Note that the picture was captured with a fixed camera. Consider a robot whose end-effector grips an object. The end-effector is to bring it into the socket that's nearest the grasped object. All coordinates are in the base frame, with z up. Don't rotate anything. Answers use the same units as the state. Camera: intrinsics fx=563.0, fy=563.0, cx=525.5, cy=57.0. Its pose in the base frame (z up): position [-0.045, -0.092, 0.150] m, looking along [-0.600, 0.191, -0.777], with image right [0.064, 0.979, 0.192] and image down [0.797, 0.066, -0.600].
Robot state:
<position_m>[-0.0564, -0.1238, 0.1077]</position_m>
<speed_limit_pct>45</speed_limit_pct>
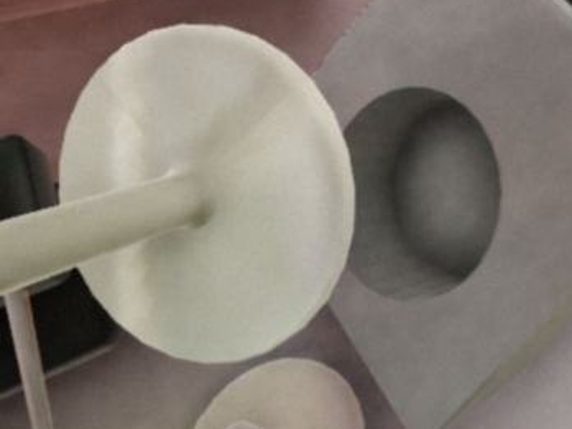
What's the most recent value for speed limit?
45%
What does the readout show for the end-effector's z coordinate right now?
0.1077
